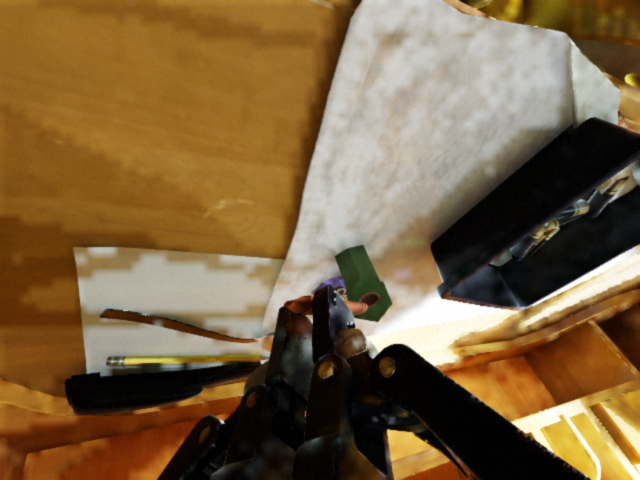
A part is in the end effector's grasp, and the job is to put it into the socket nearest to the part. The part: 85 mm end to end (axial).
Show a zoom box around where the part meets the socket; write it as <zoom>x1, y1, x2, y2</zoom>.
<zoom>320, 260, 420, 360</zoom>
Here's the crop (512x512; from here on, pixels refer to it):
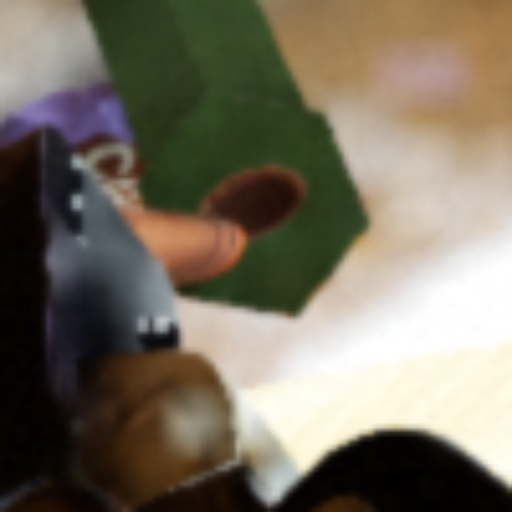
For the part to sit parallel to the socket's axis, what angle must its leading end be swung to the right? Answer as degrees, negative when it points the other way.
-15.6
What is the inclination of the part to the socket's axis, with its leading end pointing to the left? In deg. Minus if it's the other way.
-15.6
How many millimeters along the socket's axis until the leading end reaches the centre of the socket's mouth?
Can't tell exactly from nearly end-on: roughly 8 to 30 mm. A side view would help.
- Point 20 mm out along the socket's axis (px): (247, 197)
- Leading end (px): (201, 251)
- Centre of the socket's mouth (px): (251, 203)
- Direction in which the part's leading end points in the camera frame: [0.43, 0.22, 0.87]
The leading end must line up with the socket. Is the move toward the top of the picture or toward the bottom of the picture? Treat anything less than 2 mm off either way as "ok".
Up
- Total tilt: 15.6 degrees
